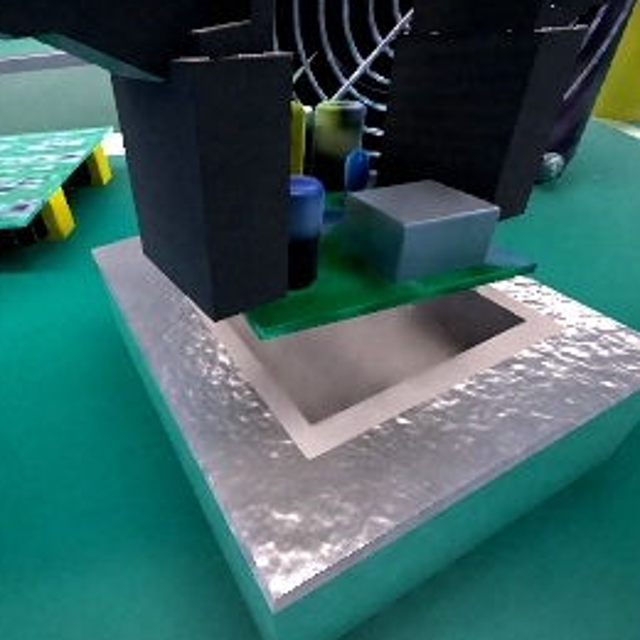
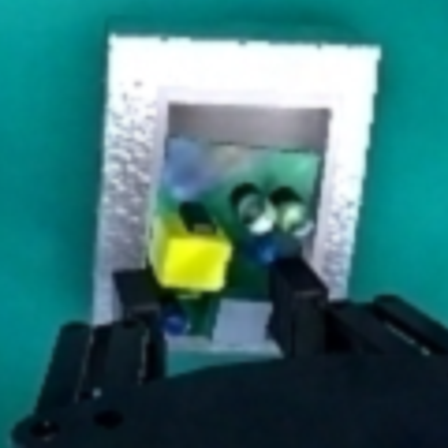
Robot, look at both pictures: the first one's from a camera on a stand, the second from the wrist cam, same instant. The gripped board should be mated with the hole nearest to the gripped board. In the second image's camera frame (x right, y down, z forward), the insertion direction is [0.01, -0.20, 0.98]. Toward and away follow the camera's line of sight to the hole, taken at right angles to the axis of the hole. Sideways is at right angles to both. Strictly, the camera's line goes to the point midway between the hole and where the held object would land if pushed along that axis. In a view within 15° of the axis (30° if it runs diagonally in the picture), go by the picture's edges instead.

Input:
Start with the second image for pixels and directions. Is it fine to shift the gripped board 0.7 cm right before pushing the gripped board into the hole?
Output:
Not yet. Swing the gripped board's rear end 6 degrees left, pivoting on its leading end. Twist it 6 degrees counterclockwise, as seen from its rear end. Then make that move, and push it straight in.

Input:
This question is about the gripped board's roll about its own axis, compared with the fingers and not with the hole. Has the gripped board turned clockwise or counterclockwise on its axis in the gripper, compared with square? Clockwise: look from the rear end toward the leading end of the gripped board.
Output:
clockwise
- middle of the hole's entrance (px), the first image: (323, 284)
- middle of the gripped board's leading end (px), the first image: (308, 228)
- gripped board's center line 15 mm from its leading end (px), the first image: (316, 118)
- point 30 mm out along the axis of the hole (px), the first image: (330, 102)
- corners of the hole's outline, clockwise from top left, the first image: (174, 257), (329, 207), (527, 320), (311, 426)
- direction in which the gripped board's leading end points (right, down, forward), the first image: [0.03, 0.80, 0.60]
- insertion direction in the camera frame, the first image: [0.09, 0.75, 0.65]
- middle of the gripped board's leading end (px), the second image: (225, 243)
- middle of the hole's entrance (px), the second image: (241, 207)
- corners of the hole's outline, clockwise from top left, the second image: (168, 102), (331, 108), (305, 301), (152, 298)
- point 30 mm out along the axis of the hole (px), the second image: (262, 258)
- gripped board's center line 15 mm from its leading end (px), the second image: (240, 269)
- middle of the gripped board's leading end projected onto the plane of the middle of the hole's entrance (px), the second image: (216, 219)
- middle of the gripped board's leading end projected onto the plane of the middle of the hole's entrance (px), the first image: (307, 304)
